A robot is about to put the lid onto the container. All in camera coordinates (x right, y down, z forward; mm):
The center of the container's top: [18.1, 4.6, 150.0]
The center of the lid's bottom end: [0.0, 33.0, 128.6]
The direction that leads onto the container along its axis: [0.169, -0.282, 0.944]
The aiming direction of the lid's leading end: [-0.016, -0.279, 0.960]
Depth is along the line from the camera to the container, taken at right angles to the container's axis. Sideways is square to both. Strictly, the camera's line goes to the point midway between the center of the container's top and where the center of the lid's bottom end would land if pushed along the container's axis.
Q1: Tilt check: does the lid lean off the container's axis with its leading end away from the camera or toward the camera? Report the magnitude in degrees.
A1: 3° away

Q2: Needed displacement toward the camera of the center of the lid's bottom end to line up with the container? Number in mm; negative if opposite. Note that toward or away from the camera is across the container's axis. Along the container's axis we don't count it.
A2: 23

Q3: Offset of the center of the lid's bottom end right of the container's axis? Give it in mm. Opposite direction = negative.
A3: -8

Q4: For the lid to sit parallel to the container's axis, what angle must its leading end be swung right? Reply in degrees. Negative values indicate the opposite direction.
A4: 10
